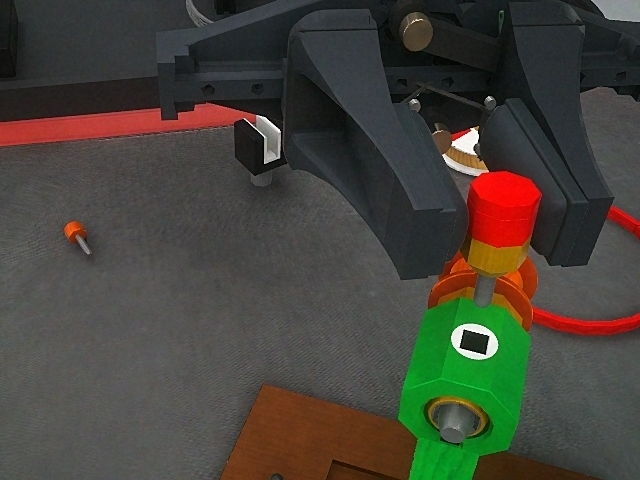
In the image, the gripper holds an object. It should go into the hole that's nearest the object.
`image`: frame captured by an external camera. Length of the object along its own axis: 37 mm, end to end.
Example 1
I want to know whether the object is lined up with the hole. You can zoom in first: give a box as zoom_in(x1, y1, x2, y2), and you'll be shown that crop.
zoom_in(410, 200, 590, 380)
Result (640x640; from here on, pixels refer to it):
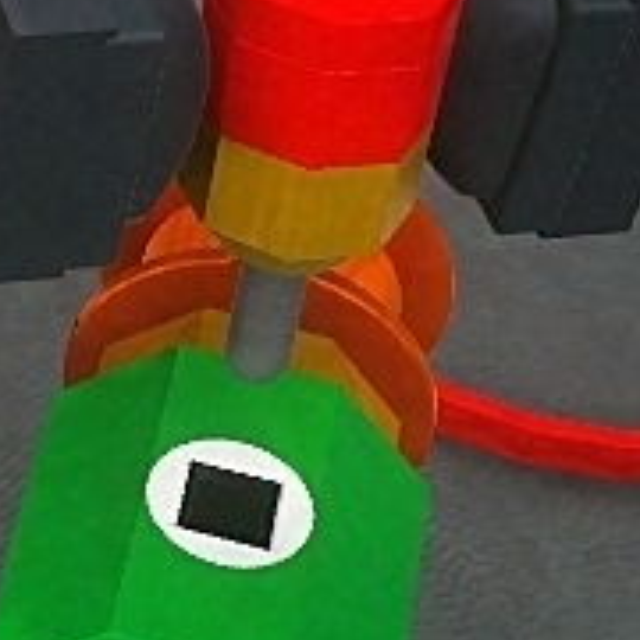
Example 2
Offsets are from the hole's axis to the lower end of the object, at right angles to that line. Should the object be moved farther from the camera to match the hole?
No
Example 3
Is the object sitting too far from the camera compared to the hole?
Yes
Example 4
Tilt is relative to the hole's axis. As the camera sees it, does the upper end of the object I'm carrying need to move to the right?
Yes
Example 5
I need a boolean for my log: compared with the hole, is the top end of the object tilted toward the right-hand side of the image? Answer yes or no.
no
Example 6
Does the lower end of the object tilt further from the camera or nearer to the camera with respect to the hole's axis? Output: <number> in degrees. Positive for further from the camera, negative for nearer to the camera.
-6.7
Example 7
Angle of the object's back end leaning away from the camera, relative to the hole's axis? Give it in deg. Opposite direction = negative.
6.7
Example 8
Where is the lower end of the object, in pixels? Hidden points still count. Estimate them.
(253, 371)
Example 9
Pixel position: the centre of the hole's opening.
(229, 502)
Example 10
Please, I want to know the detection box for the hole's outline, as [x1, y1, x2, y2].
[180, 460, 278, 545]
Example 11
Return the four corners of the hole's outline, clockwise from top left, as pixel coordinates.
(195, 460), (278, 482), (265, 545), (180, 522)
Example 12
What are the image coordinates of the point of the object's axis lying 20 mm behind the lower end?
(298, 158)
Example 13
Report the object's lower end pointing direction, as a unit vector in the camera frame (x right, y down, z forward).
[-0.05, 0.82, 0.58]
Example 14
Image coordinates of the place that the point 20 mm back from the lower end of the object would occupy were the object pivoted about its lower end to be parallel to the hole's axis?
(305, 180)
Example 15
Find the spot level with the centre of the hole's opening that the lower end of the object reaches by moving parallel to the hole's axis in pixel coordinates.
(225, 474)
